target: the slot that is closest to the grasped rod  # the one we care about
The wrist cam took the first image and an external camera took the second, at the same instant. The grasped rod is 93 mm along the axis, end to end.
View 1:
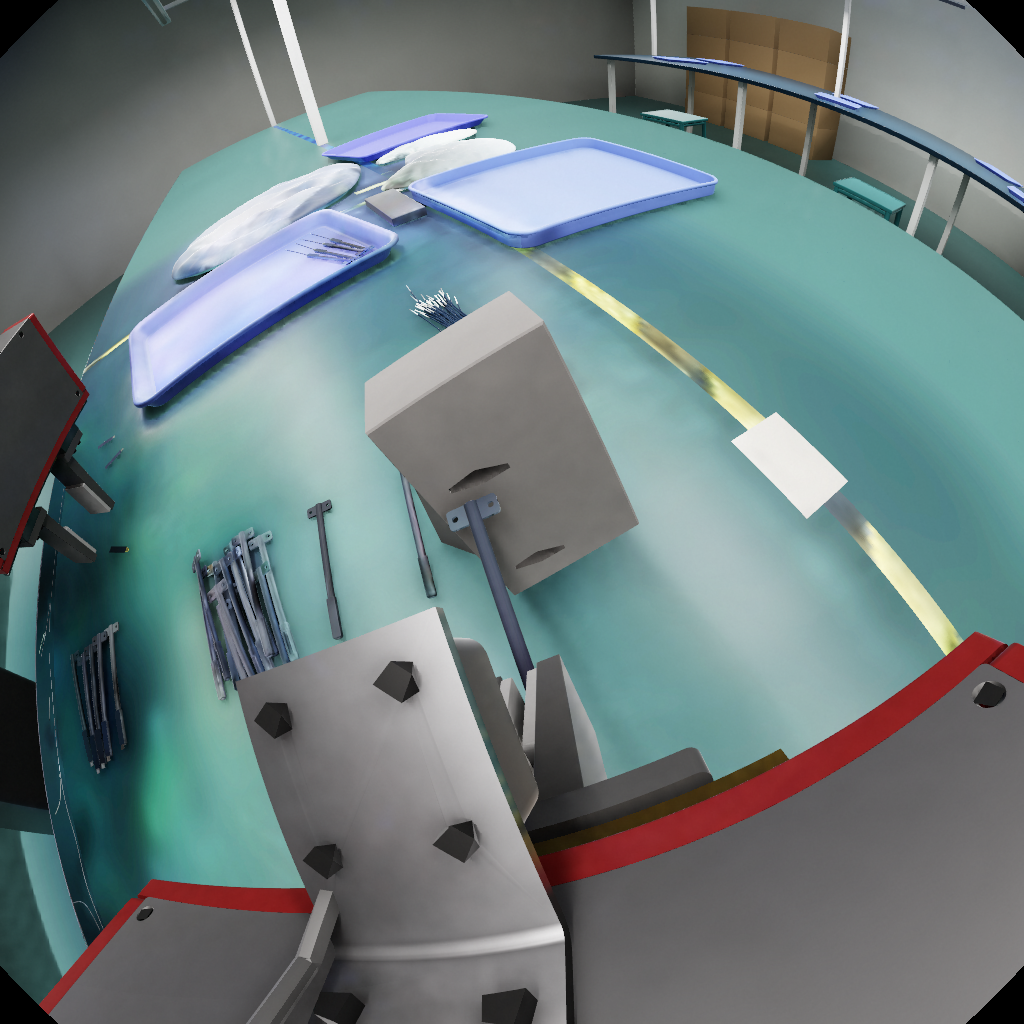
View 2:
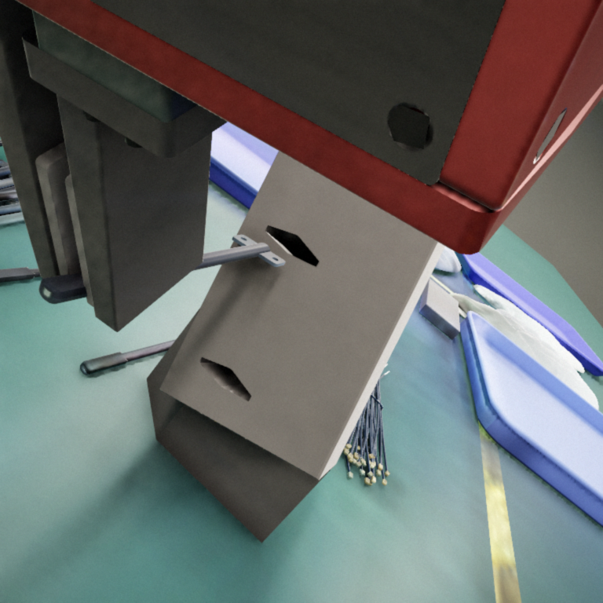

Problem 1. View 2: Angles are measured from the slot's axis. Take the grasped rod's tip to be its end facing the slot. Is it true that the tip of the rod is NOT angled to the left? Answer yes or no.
yes

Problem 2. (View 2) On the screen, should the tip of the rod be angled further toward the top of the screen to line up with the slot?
No

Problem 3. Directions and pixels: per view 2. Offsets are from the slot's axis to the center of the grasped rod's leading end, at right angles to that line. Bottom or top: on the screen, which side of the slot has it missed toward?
bottom

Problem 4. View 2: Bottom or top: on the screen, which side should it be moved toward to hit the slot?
top

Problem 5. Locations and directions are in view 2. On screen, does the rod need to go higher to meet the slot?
Yes

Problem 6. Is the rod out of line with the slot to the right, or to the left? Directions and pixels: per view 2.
left

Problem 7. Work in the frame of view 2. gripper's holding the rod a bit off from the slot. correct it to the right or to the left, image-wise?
to the right

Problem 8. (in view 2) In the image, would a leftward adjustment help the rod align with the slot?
No
